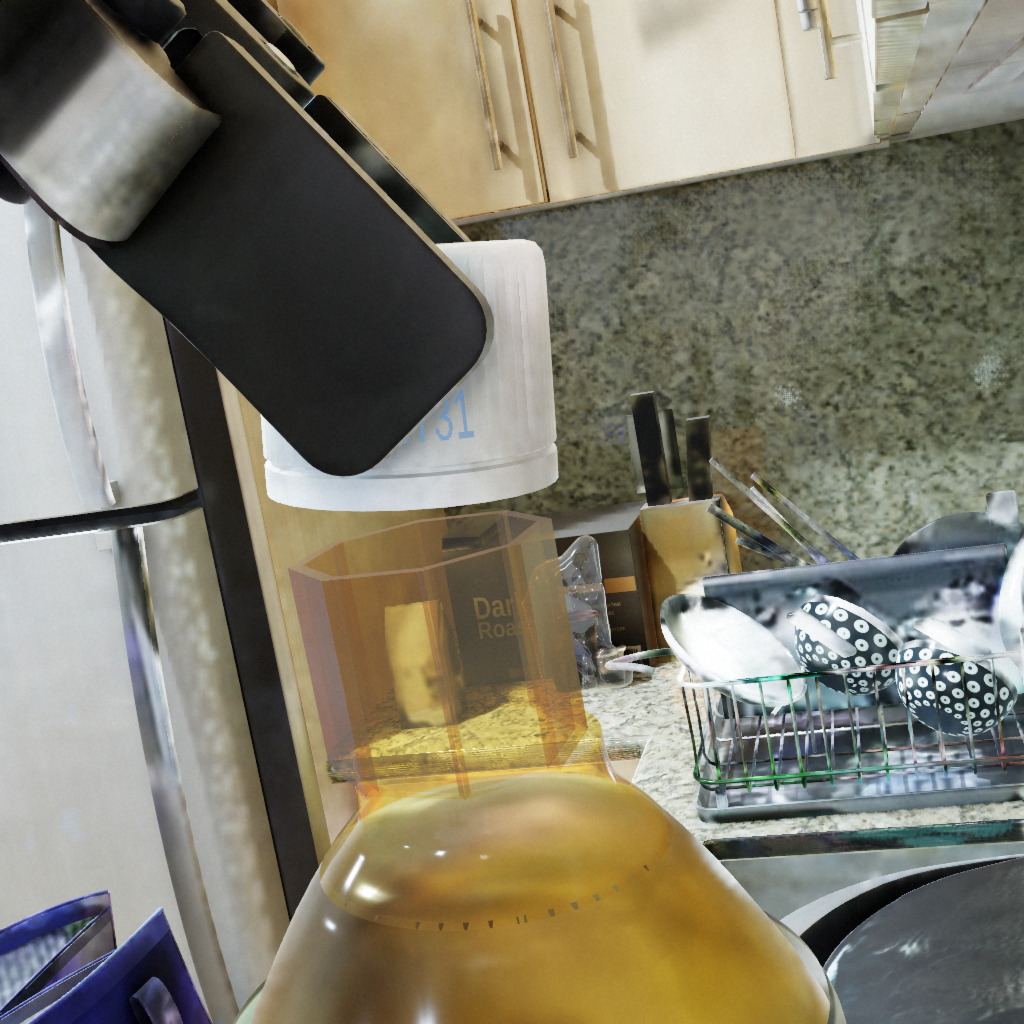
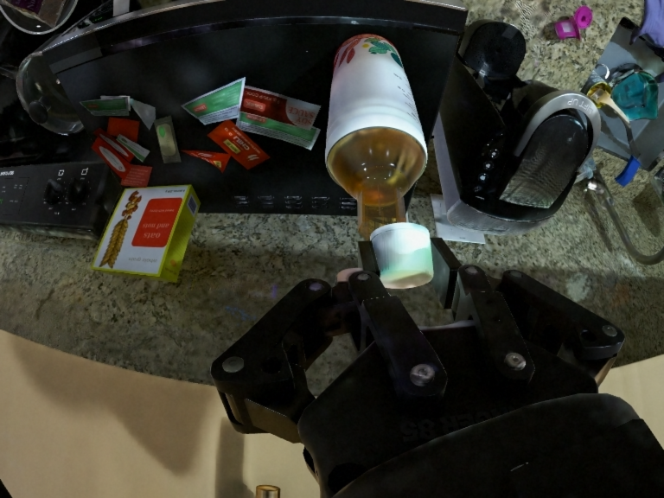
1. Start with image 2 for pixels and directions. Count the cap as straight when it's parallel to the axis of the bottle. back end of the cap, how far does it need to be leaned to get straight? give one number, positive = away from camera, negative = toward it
-6°
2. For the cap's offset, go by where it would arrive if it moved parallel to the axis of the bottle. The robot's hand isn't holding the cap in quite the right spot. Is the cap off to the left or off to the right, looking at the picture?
It's off to the right.
